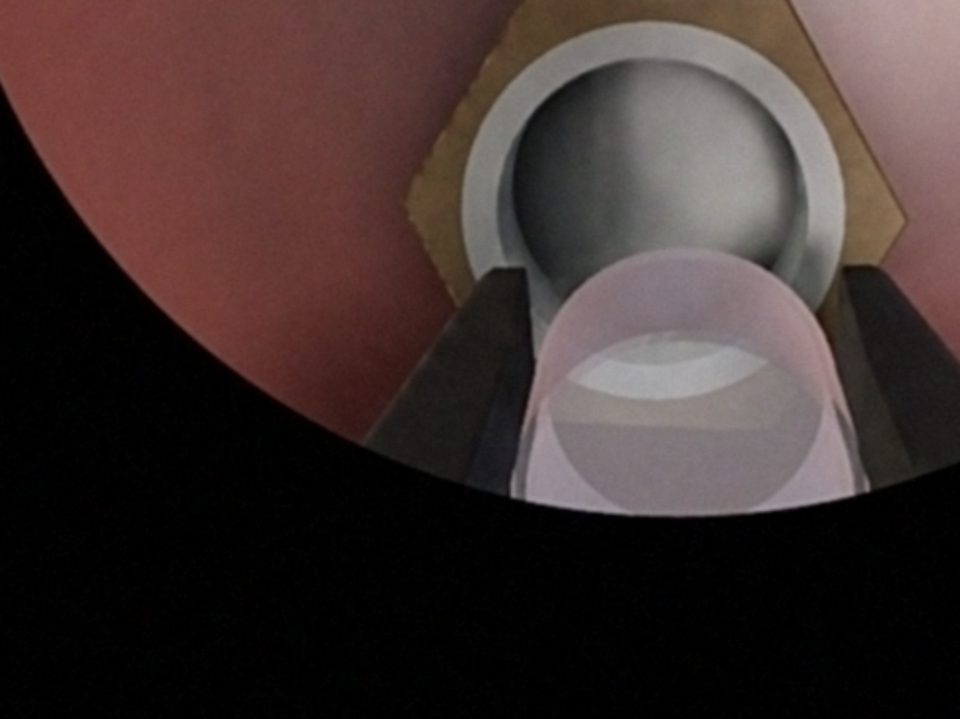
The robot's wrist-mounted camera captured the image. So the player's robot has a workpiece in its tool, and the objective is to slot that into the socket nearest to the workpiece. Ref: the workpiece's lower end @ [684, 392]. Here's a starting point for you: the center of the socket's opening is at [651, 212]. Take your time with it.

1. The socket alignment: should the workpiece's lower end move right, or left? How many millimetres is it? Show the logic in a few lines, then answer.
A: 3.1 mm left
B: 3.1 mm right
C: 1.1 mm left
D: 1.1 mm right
Leading end at [684, 392], socket at [651, 212]
Gap along the axis ≈ 9.4 mm
Pushed straight in, it lands at [684, 365]
Its miss has a component of 34.7 px right
Scale that way ≈ 11.33 px/mm
Offset = 34.7 / 11.33 = 3.1 mm
=> A
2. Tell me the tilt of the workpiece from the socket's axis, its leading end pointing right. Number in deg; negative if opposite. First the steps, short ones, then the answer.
Leading end at [684, 392]
20 mm back along its center line: [688, 481]
If it were straight, that would be at [684, 465]
The difference has a component of 3.4 px right
At about 13.86 px/mm, that's 3.4 / 13.86 = 0.2 mm
Its rear end leans asin(0.2 / 20) = 1° that way, so its leading end points left
=> -1
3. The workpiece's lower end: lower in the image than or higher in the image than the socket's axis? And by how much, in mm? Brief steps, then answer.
Leading end at [684, 392], socket at [651, 212]
Gap along the axis ≈ 9.4 mm
Pushed straight in, it lands at [684, 365]
Its miss has a component of 152.0 px down in the image
Scale that way ≈ 11.12 px/mm
Offset = 152.0 / 11.12 = 13.7 mm
=> Lower, 13.7 mm
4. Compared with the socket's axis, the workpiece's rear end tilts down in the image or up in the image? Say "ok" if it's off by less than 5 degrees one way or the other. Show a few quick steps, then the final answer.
Leading end at [684, 392]
20 mm back along its center line: [688, 481]
If it were straight, that would be at [684, 465]
The difference has a component of 15.7 px down in the image
At about 13.47 px/mm, that's 15.7 / 13.47 = 1.2 mm
Its rear end leans asin(1.2 / 20) = 3° that way, so its leading end points up in the image
=> ok
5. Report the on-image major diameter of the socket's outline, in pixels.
313 px
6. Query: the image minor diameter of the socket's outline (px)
306 px
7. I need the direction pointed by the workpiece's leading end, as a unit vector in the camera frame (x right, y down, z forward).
[0.09, -0.14, 0.99]
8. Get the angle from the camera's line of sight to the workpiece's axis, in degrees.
18 degrees
